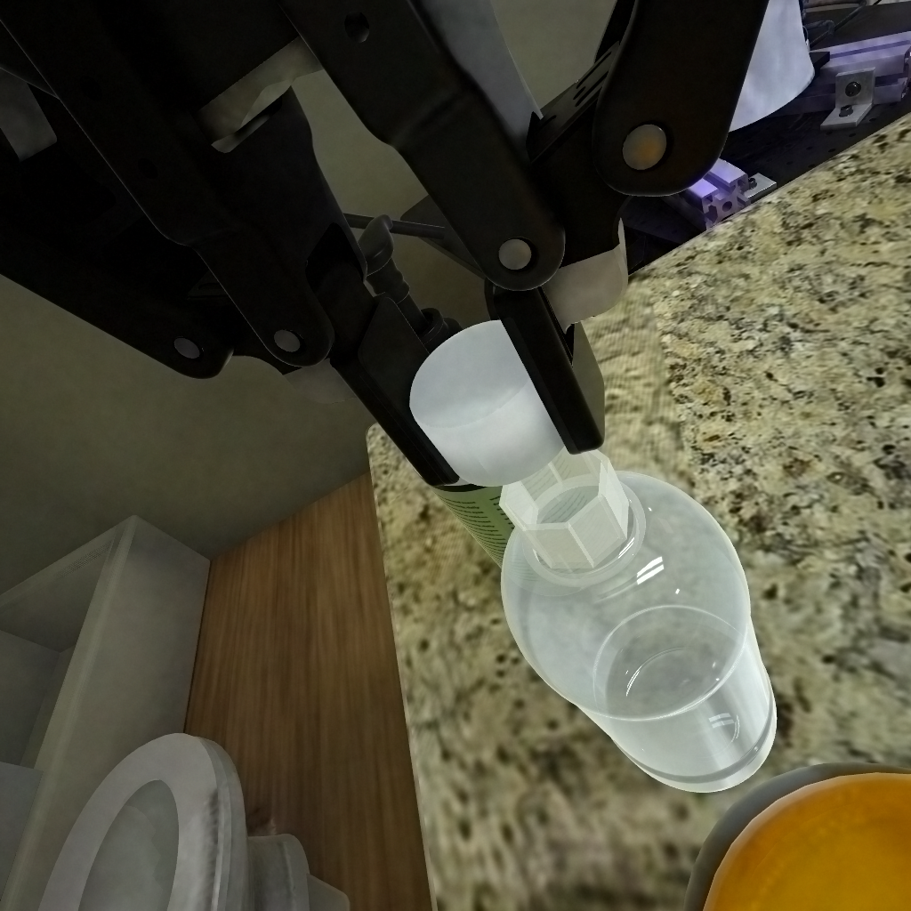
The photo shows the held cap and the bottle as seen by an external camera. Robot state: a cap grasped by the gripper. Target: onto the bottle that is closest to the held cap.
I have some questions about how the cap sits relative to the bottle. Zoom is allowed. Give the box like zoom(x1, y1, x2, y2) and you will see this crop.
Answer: zoom(420, 380, 660, 620)
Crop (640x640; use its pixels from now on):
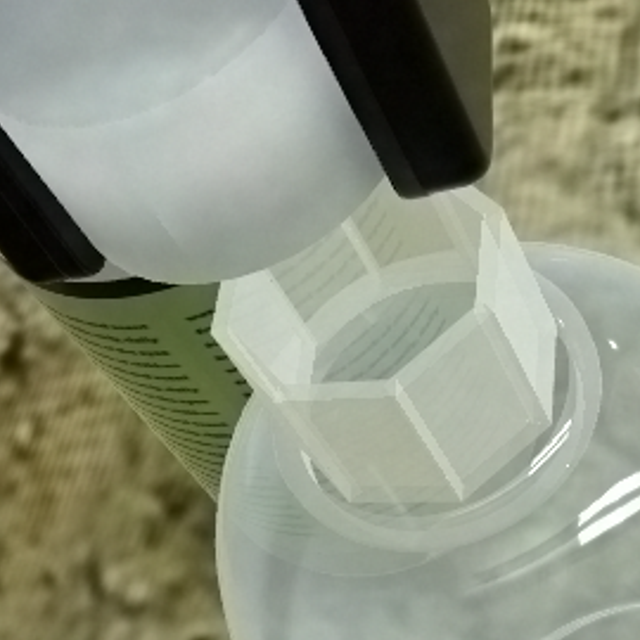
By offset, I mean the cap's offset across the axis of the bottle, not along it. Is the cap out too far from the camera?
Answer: Yes
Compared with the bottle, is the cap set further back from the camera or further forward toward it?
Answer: Further back
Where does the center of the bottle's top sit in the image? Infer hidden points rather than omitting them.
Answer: (353, 272)
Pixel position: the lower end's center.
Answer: (238, 134)
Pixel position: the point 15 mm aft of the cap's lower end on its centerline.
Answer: (155, 5)
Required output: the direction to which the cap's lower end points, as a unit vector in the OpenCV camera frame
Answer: [0.47, 0.59, 0.66]
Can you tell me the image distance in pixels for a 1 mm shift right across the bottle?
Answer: 13.4
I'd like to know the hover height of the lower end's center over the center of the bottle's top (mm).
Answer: 6.5 mm
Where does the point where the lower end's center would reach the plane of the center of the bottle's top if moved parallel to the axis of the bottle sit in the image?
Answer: (269, 183)
